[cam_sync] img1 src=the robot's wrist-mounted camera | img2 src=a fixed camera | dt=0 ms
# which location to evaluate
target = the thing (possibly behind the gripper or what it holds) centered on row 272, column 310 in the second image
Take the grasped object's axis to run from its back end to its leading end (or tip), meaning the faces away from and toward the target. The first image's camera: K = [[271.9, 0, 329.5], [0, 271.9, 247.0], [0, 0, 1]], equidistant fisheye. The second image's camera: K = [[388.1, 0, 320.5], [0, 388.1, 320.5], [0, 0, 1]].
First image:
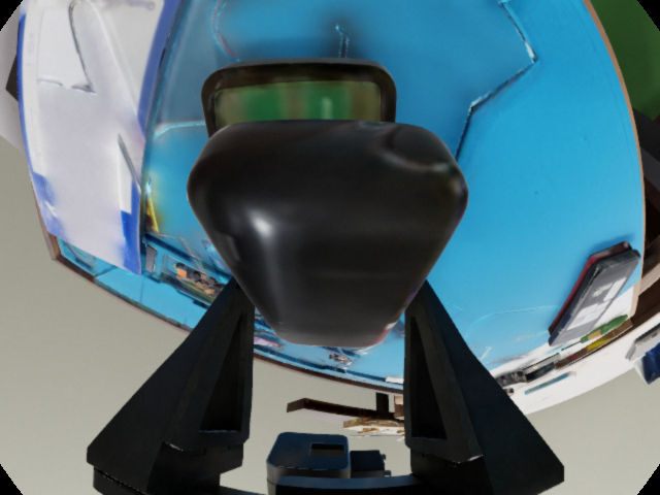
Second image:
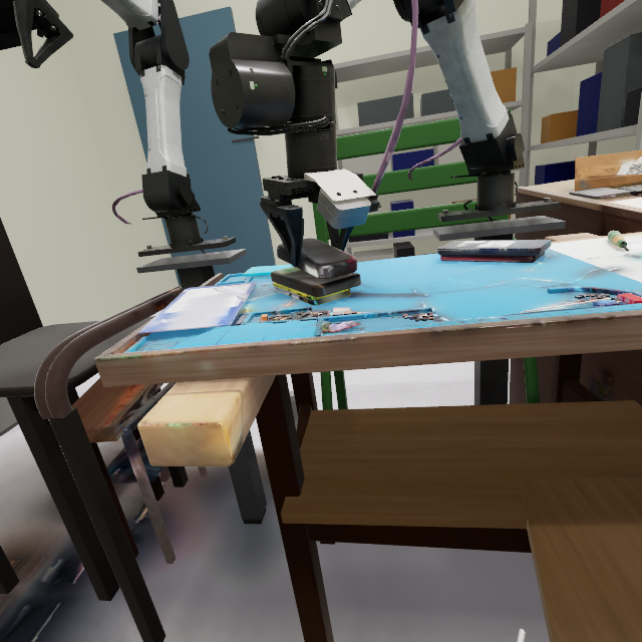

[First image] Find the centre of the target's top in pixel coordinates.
[307, 245]

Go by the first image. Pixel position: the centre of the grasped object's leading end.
[324, 266]

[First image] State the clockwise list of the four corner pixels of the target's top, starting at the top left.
[192, 82], [410, 73], [367, 327], [263, 322]

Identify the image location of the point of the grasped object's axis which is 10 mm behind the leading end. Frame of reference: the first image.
[323, 290]

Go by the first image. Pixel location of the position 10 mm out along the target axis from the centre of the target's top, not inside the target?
[304, 264]

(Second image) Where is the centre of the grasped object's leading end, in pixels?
[314, 262]

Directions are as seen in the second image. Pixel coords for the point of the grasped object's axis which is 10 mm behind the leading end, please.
[314, 255]

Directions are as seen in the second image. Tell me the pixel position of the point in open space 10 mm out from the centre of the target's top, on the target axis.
[309, 264]

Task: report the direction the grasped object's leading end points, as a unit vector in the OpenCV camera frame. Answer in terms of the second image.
[0.03, 0.89, 0.46]

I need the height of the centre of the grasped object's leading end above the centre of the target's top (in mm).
10.7

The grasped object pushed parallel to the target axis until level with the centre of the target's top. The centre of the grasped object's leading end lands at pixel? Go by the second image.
[315, 271]

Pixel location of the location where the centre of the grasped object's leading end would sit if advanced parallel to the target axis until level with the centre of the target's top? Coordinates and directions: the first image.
[325, 245]

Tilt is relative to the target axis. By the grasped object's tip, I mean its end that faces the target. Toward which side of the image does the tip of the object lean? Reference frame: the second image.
Left

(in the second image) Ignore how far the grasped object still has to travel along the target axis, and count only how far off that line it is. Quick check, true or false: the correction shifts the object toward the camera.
True

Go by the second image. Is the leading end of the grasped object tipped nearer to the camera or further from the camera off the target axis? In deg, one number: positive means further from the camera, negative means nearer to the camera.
+8.4

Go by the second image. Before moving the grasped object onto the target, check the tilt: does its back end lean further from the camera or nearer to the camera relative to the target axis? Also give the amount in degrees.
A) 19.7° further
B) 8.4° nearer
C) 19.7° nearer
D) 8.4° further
B
